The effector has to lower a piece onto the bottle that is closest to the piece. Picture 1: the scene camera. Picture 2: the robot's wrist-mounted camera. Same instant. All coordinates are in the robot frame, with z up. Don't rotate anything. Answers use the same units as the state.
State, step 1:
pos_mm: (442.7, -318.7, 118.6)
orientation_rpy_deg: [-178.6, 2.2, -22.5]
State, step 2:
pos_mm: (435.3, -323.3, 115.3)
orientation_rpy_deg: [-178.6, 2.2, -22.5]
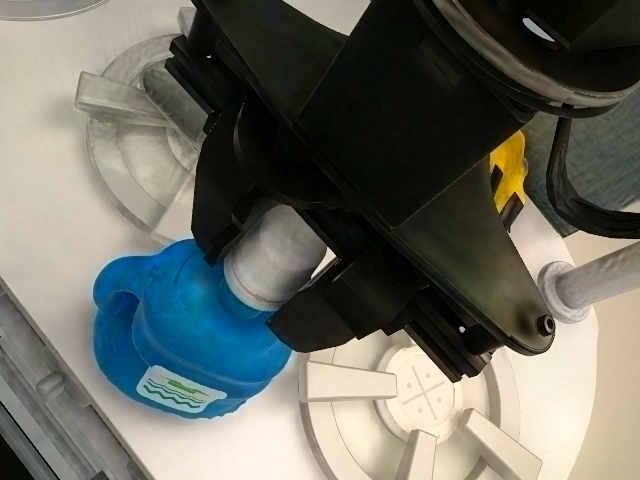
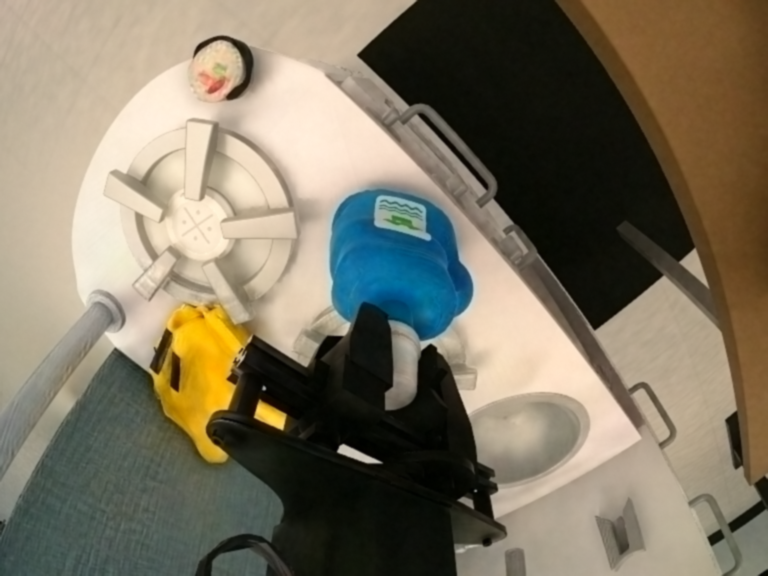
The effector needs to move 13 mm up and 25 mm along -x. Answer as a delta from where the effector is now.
(-25.0, 0.0, 13.0)
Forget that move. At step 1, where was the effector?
(442.7, -318.7, 118.6)
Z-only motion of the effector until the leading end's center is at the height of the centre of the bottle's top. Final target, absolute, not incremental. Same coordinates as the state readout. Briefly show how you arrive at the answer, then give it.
Now at (435.3, -323.3, 115.3)
Move by (0.0, 0.0, -1.7)
x: 435.3 + 0.0 = 435.3
y: -323.3 + 0.0 = -323.3
z: 115.3 - 1.7 = 113.6
=> (435.3, -323.3, 113.6)
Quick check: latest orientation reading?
[-178.6, 2.2, -22.5]
